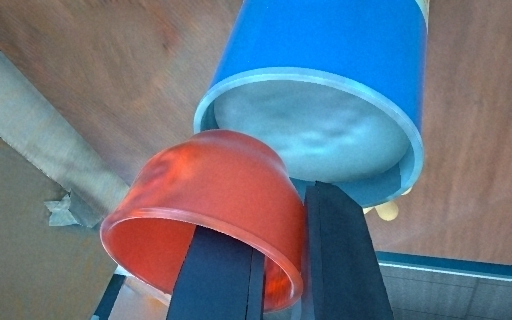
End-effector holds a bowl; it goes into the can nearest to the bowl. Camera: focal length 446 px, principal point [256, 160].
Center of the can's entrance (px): [302, 155]
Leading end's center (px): [236, 162]
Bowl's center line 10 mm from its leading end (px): [225, 192]
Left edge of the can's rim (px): [199, 128]
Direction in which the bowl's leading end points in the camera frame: [0.24, -0.76, 0.60]
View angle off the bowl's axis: 54 deg
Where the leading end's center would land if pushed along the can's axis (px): [244, 135]
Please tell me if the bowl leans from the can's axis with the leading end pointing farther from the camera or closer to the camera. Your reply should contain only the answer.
Farther
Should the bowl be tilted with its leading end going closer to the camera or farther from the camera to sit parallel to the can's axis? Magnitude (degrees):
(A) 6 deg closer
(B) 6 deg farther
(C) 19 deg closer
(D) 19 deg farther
A
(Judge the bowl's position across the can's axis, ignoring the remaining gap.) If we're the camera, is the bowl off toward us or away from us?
toward us
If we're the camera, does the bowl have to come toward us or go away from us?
away from us
